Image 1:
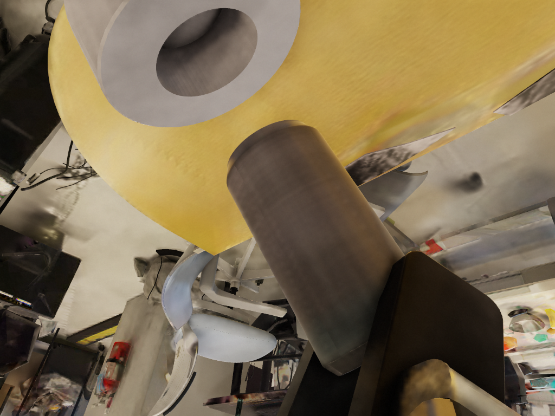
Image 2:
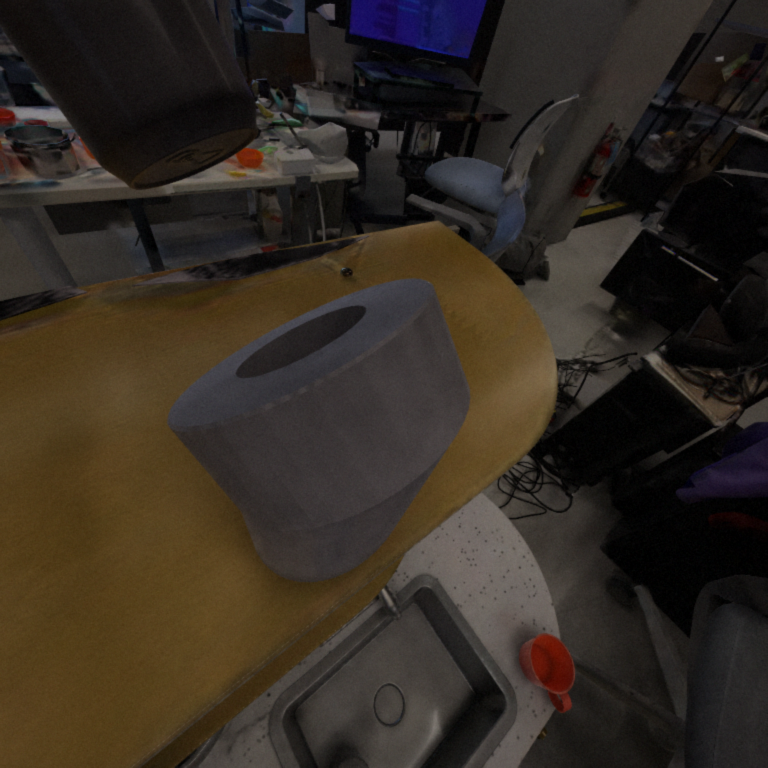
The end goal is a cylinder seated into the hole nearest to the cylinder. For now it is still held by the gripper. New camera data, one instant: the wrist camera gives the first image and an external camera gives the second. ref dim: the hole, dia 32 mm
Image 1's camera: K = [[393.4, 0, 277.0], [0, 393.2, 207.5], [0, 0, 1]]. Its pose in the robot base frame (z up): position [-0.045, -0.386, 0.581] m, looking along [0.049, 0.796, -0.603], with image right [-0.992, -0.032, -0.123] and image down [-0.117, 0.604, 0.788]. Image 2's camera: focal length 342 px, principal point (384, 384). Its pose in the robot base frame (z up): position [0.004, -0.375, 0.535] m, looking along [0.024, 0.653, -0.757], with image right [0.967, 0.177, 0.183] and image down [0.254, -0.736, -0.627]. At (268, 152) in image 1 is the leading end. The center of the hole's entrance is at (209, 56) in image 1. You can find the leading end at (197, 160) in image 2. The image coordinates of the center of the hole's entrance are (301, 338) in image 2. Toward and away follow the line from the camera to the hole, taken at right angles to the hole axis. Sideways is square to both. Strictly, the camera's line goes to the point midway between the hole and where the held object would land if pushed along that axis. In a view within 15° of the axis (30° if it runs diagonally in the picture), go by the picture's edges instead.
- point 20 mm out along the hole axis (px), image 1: (241, 108)
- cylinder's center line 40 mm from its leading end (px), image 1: (351, 288)
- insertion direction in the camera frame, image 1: [-0.49, -0.83, 0.28]
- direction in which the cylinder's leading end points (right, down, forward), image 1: [-0.47, -0.81, 0.37]
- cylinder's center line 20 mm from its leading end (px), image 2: (108, 9)
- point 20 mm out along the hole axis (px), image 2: (252, 251)
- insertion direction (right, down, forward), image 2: [0.39, 0.82, 0.42]
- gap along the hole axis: 36.3 mm
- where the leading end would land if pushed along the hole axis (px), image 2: (299, 341)
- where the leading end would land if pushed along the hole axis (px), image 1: (206, 52)

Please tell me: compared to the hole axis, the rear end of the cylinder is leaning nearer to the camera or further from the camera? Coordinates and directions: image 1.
nearer

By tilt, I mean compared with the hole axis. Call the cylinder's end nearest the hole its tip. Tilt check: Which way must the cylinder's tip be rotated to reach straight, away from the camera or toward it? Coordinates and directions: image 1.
The tip must be rotated 5° toward the camera.

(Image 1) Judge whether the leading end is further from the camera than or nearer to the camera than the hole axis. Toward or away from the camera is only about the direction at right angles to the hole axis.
nearer

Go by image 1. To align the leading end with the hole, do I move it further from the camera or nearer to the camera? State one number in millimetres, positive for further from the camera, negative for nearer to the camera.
2.2

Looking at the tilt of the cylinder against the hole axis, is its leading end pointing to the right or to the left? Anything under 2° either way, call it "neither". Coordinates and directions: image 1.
neither

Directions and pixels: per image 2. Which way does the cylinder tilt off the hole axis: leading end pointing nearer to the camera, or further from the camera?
further

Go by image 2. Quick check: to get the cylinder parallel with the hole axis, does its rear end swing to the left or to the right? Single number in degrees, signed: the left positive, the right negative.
-1
